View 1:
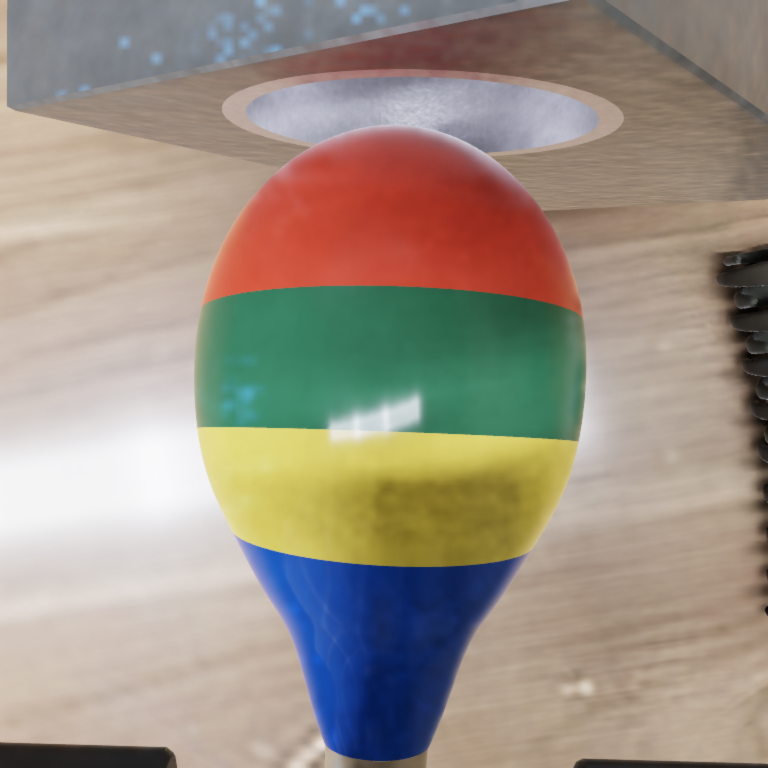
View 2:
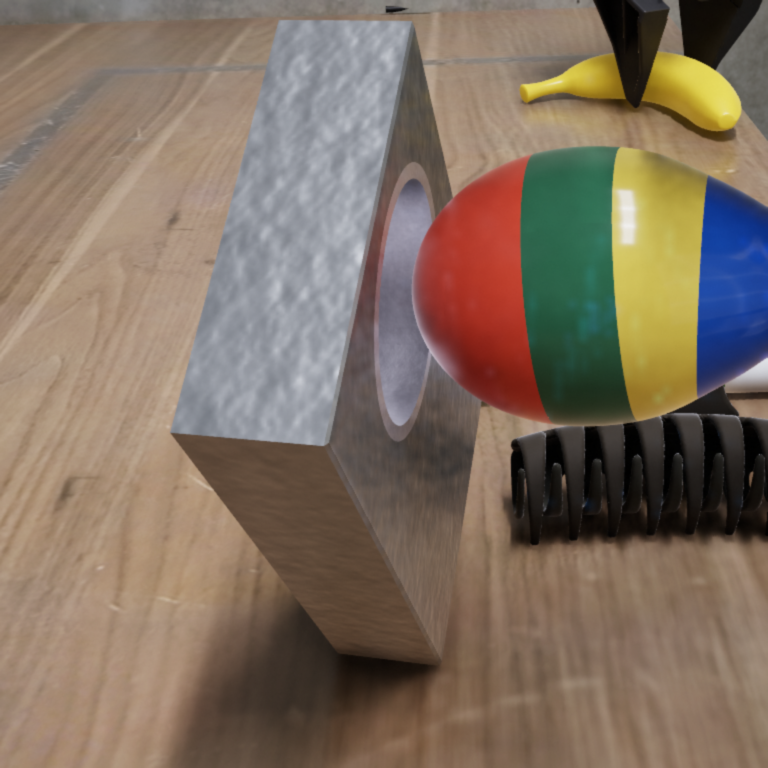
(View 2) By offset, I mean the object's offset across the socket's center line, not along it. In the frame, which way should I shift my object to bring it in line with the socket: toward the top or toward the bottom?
bottom
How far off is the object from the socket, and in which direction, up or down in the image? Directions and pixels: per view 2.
2.5 mm up
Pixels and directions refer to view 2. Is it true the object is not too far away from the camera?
Yes
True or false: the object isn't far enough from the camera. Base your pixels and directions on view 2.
True
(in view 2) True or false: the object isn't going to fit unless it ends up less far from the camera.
False
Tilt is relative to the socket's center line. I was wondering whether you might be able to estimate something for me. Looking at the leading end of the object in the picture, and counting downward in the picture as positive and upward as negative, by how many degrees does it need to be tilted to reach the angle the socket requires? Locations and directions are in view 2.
-4°
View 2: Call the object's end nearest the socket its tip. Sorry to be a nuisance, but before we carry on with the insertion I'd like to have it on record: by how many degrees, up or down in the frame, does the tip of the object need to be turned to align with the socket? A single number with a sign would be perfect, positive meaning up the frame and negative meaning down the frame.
+4°
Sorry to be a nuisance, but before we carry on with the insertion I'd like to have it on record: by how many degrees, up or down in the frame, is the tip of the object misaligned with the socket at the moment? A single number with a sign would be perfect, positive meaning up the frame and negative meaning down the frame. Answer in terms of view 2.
-4°
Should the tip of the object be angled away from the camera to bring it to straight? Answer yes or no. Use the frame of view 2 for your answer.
no
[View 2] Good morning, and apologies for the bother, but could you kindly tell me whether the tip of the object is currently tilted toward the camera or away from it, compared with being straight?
Away
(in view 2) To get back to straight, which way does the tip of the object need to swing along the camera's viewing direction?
Toward the camera
